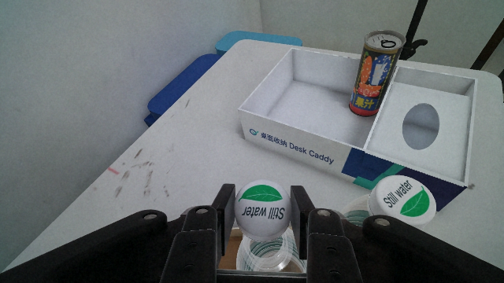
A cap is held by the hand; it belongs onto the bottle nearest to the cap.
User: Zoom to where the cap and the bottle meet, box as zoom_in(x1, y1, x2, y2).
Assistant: zoom_in(190, 123, 350, 283)
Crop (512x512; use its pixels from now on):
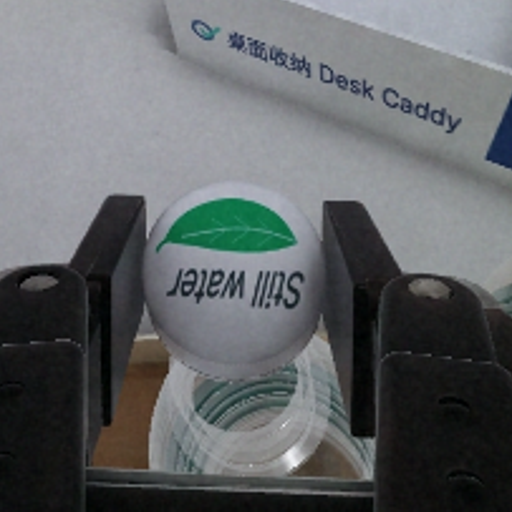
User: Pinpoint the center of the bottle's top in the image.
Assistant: (238, 365)
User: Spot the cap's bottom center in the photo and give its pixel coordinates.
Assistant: (234, 288)
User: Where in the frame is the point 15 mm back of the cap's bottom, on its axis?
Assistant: (233, 265)
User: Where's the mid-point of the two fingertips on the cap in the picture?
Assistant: (234, 253)
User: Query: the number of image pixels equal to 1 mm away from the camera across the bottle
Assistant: 5.7
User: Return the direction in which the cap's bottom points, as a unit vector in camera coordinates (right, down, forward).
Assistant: [0.05, 0.52, 0.85]
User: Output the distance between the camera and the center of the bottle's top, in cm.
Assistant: 14.3 cm
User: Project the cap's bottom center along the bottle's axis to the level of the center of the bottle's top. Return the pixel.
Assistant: (236, 296)
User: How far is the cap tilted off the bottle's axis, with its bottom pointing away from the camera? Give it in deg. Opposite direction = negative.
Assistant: +9
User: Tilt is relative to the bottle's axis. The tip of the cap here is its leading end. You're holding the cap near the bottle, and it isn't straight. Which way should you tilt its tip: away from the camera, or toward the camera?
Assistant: toward
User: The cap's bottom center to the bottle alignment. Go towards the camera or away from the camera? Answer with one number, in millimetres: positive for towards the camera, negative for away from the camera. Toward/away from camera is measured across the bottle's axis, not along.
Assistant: +12
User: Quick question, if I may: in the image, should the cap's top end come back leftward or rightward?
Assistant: It should come back 3° leftward.
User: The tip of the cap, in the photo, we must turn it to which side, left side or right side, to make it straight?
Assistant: right
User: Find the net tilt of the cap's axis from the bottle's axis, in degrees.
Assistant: 10°
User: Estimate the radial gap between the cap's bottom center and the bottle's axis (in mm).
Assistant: 13 mm
